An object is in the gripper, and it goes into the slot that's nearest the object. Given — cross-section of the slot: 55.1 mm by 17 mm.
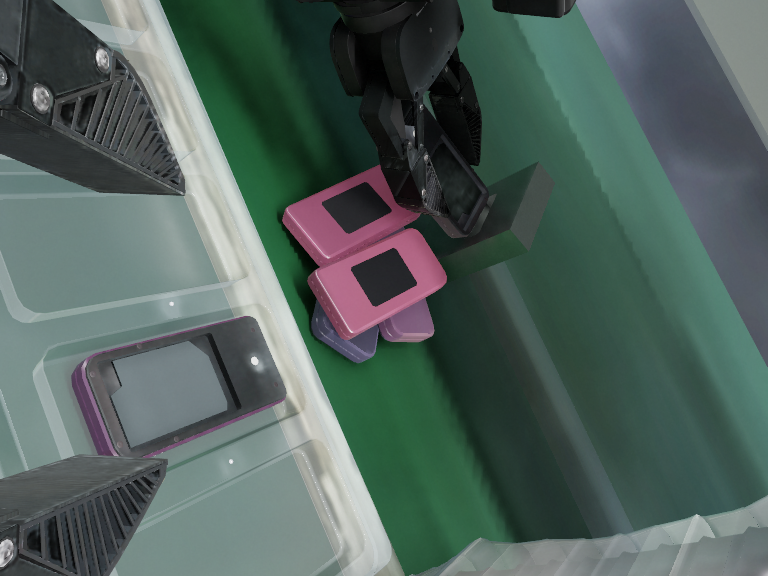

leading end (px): (473, 218)
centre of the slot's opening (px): (480, 215)
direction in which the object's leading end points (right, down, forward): [0.60, 0.61, 0.51]
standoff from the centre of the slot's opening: 4.1 mm
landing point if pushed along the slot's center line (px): (476, 221)
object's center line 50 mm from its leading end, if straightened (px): (436, 174)
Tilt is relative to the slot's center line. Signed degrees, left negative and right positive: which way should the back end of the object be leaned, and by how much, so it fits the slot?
-2°
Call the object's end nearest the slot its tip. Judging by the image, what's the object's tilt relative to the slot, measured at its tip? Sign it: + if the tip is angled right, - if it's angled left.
-2°
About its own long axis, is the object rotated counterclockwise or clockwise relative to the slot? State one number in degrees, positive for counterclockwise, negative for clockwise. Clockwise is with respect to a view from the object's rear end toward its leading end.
-12
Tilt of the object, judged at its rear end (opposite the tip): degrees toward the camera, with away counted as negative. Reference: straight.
10°
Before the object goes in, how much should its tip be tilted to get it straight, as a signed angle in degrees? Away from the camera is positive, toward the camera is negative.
-10°
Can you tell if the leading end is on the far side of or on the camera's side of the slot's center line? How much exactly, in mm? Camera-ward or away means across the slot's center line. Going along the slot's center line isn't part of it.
Can't tell exactly from this view: somewhere between 7.0 mm to the camera's side and 3.0 mm to the far side. I'd look again from closer, or from another side.
